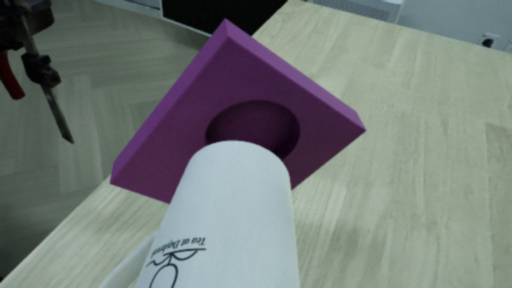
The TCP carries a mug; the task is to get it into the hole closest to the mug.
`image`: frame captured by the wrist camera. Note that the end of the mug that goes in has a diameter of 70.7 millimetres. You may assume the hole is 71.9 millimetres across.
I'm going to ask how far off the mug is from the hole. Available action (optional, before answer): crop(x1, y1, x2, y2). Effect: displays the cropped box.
crop(100, 28, 360, 288)
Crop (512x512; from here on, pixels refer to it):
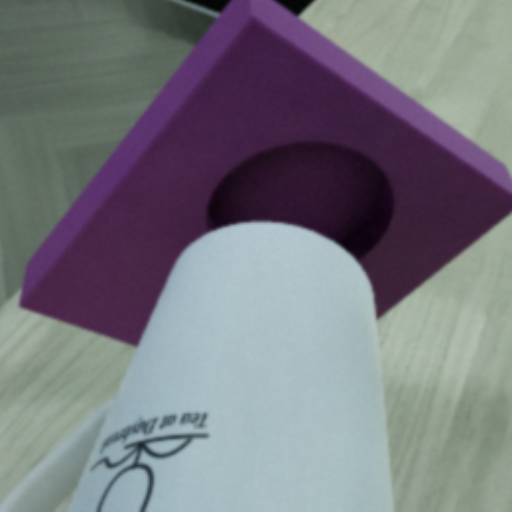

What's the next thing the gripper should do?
Tilt the mug's tail end 12.8° right and 5.3° farther from the camera, pivoting on its leading end. Move the mug 14.4 mm right and 3.0 mm farther from the camera. Then guide it straight in.

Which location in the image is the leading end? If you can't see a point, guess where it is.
(273, 295)

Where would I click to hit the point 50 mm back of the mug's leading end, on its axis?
(251, 421)

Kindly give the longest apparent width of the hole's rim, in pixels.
189 px

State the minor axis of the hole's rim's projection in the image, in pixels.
136 px

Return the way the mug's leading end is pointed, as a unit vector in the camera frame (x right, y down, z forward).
[0.09, -0.65, 0.76]

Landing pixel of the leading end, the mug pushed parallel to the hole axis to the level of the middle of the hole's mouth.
(262, 217)
